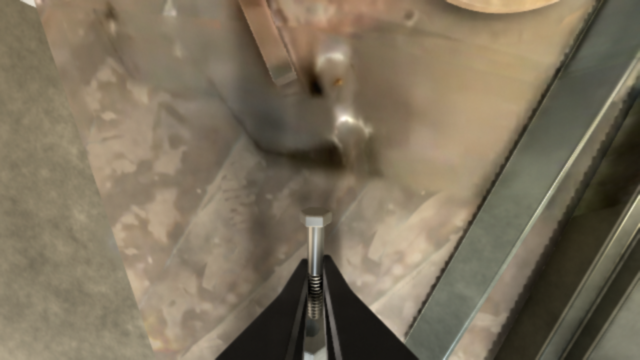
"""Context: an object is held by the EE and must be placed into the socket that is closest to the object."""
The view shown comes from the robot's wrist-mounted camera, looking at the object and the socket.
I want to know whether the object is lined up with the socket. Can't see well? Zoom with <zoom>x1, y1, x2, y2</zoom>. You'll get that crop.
<zoom>250, 240, 360, 350</zoom>
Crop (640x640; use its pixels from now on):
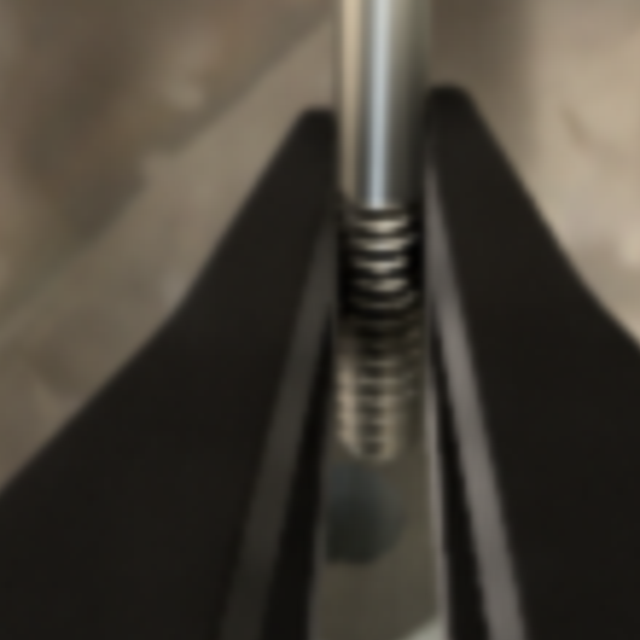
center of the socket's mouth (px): [345, 511]
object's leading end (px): [381, 429]
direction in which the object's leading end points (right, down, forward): [0.00, 0.98, 0.19]
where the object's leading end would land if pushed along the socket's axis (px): [373, 511]
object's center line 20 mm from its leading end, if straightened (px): [403, 221]
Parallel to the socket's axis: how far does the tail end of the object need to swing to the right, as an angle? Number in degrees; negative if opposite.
+5
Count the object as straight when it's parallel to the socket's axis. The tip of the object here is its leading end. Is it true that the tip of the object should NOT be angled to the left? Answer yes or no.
no
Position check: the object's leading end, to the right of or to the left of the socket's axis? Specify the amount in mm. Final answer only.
right, 2 mm
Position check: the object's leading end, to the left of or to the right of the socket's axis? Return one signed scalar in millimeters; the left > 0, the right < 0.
-2
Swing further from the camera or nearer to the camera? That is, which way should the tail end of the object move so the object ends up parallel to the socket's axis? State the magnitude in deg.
further, 1°
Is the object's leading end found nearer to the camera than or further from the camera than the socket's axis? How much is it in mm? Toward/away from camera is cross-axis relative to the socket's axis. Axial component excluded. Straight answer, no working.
0 mm
